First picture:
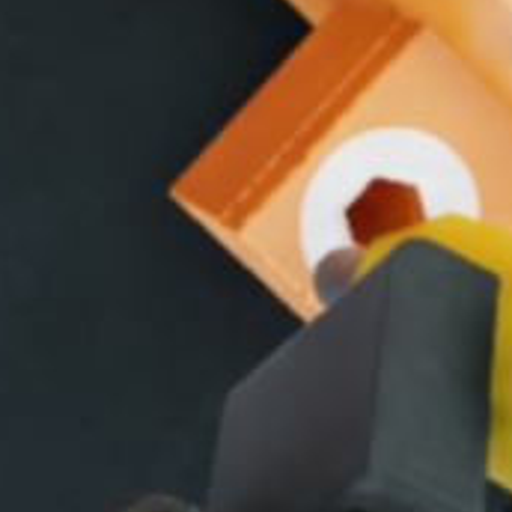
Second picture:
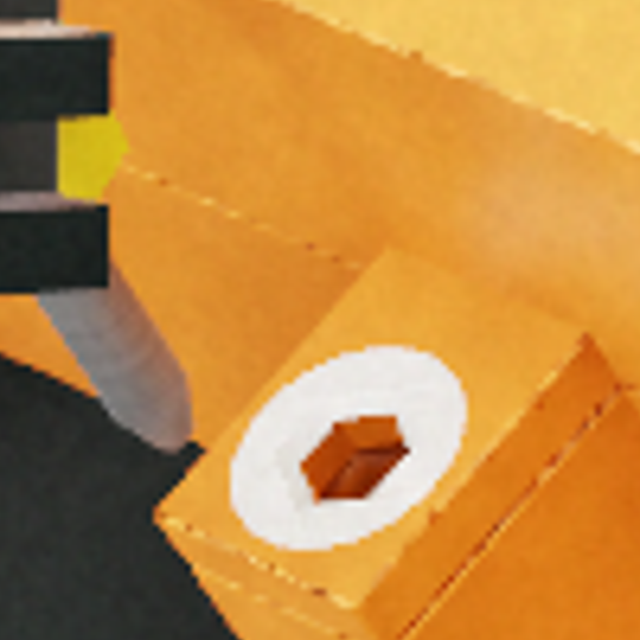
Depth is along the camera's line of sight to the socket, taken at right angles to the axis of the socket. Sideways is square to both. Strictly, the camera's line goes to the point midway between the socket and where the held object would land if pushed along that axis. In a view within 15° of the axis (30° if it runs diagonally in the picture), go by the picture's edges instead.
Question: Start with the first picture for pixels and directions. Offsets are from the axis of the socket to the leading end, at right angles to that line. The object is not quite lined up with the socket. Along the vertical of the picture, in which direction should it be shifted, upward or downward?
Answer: Upward

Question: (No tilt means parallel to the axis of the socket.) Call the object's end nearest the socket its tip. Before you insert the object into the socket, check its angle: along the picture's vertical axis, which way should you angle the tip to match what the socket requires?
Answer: Up

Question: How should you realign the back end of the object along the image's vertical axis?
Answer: Tilt it down

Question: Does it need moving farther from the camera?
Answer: Yes.

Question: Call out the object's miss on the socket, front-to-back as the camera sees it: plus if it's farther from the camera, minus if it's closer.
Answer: -6 mm
